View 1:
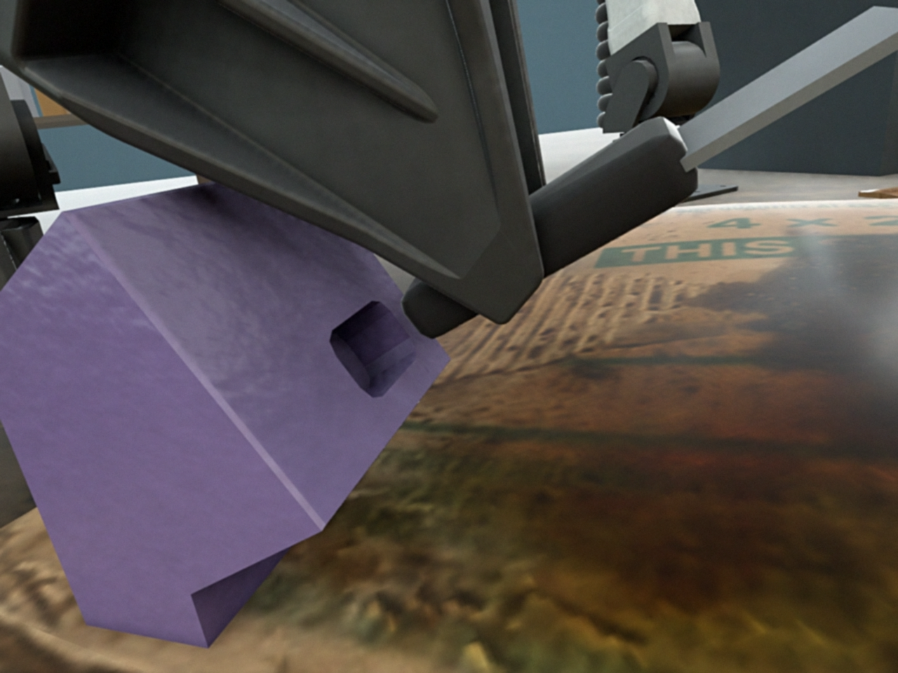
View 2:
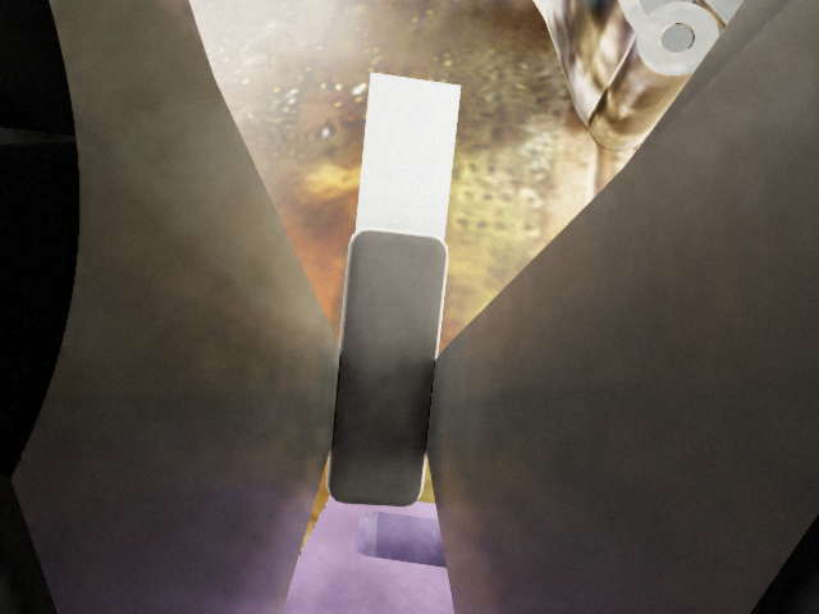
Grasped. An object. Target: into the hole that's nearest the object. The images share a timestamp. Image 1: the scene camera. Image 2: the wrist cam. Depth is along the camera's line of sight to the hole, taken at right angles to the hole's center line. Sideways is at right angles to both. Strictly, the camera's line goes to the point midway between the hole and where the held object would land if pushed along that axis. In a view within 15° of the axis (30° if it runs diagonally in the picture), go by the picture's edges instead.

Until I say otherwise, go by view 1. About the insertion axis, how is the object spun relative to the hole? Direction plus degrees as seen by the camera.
CCW 9.7°

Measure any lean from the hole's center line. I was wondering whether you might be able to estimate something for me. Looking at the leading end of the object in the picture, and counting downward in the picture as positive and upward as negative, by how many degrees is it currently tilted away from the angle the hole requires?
-2.8°

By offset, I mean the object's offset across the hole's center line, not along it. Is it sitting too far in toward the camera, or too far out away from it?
Too far out away from it

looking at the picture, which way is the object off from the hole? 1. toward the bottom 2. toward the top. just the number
2

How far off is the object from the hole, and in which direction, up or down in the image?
1.8 mm up

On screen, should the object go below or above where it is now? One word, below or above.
below
